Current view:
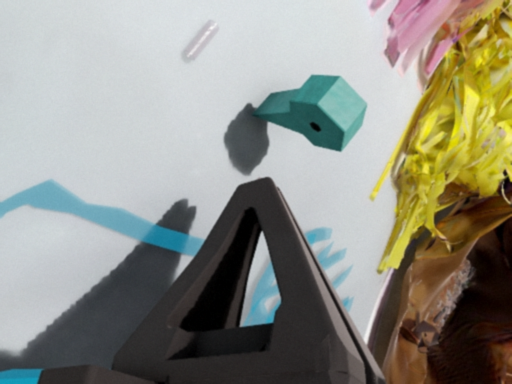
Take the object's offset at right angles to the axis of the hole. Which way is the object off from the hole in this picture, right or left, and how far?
Left, 2.4 mm

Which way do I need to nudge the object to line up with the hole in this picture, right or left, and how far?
Right, 2.4 mm

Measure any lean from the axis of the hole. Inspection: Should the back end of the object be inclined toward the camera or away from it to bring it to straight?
The back end should be inclined 11.8° toward the camera.

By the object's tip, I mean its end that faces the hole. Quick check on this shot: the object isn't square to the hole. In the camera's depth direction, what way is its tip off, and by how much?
Toward the camera, 11.8°

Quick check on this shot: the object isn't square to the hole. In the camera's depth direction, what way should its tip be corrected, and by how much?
Away from the camera, 11.8°
